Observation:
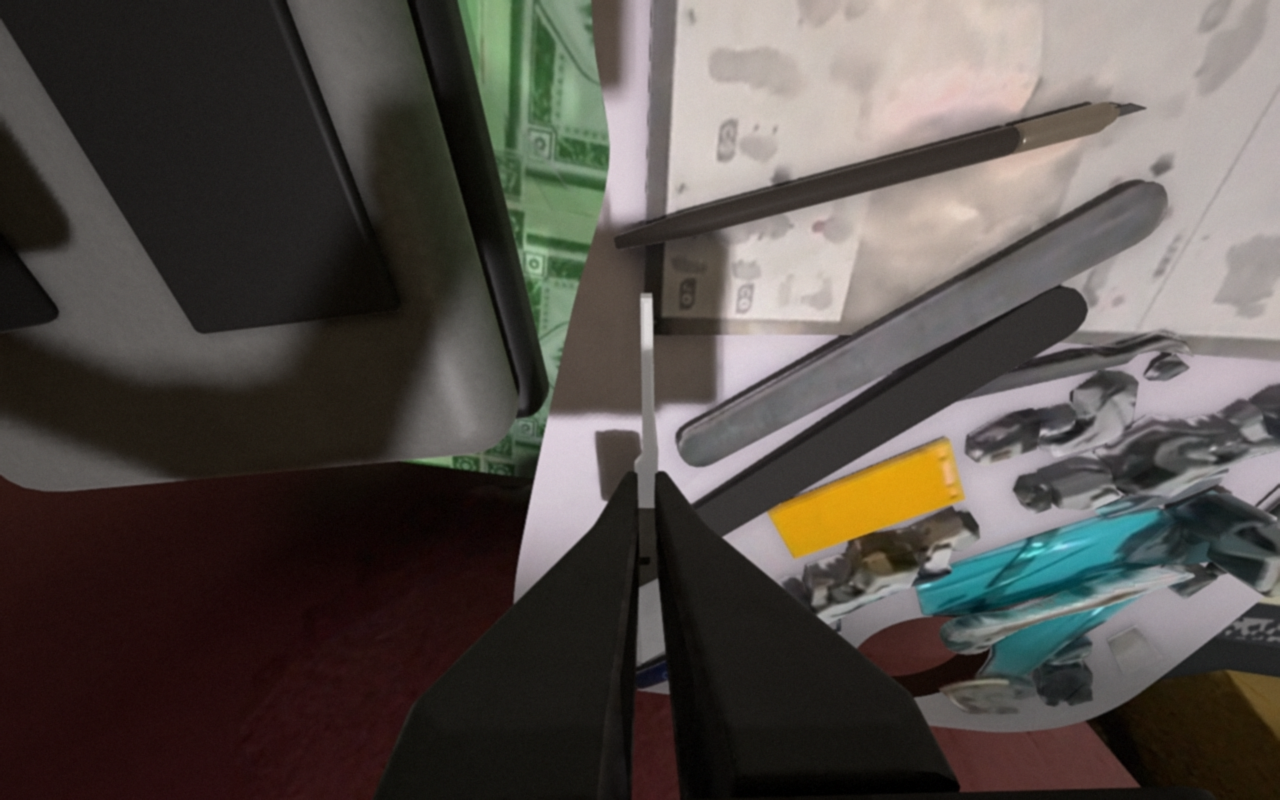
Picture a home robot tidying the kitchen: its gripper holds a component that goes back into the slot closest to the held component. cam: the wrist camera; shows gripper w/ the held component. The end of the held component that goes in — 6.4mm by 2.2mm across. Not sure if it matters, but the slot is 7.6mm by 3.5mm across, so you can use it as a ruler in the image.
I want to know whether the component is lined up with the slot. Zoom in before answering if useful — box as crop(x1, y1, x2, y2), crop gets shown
crop(570, 390, 770, 590)
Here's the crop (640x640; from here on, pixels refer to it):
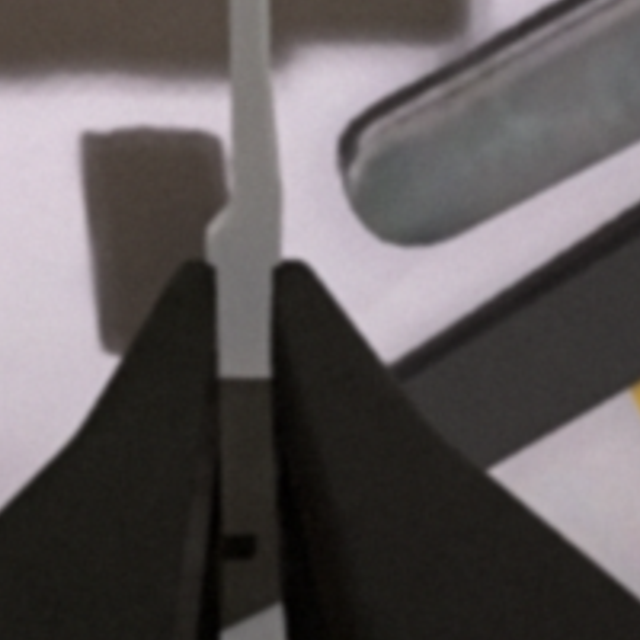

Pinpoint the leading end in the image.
(244,370)

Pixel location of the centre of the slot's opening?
(219,547)

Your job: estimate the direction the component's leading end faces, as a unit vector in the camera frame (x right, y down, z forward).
[0.03, 0.70, 0.71]

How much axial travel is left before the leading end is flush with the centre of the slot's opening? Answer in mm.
23 mm

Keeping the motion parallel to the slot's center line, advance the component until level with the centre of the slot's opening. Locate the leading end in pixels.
(252,544)

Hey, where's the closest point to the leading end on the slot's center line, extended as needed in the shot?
(208,373)

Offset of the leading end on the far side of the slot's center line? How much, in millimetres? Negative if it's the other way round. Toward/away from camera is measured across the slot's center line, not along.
0

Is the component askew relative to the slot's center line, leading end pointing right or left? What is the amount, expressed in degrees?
0°

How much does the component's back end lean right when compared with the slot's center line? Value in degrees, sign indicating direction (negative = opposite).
0

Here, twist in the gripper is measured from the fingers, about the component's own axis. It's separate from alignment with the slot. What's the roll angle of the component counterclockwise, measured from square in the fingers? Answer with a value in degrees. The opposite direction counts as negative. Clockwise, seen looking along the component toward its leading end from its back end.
-2

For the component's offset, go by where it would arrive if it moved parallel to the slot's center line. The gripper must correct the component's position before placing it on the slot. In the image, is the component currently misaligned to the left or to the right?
To the right

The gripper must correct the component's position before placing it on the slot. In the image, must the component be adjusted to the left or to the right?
To the left

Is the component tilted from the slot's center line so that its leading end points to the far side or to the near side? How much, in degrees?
Far side, 19°
